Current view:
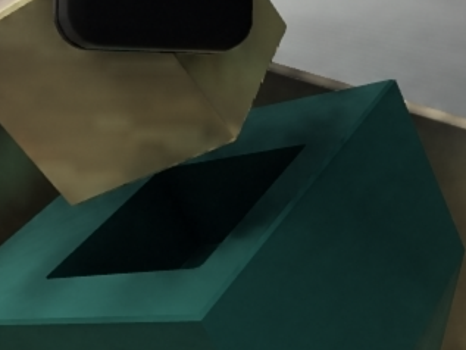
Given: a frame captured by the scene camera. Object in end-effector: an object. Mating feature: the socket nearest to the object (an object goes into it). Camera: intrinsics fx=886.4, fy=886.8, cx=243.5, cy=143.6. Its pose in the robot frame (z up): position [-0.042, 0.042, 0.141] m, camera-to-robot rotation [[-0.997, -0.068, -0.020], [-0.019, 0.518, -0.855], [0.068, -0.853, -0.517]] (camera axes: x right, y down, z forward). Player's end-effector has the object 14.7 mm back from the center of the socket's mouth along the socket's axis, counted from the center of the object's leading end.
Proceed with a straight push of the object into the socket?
Not yet. Tilt the object's rear end 10° right and 3° away from the camera, pivoting on its leading end. Turn it 11° clockwise, as seen from its rear end. Move the object 7.3 mm left and 6.3 mm away from the camera. Then push it straight in.

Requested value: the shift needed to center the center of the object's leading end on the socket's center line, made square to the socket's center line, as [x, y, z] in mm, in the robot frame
[7.6, -3.6, -4.8]

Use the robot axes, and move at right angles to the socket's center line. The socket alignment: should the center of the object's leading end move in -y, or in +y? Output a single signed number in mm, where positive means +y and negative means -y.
-3.6

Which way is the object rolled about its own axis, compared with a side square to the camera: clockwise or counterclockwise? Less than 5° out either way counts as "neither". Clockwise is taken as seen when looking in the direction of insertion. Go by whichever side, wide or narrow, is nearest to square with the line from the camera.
clockwise

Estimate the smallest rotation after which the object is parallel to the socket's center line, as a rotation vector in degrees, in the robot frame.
[5, -8, -4]

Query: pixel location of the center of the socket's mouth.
(177, 210)

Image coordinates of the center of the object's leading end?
(184, 115)

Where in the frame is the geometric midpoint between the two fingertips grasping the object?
(100, 65)

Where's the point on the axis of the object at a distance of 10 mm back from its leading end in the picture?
(142, 60)

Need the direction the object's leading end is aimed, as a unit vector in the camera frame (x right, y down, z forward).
[0.55, 0.74, 0.38]

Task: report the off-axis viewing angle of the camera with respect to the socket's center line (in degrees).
70

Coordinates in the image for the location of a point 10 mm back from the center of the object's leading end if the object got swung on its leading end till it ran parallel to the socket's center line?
(152, 52)

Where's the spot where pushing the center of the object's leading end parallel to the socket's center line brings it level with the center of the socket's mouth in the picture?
(227, 201)

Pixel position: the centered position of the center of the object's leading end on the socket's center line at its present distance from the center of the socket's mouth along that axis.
(133, 128)
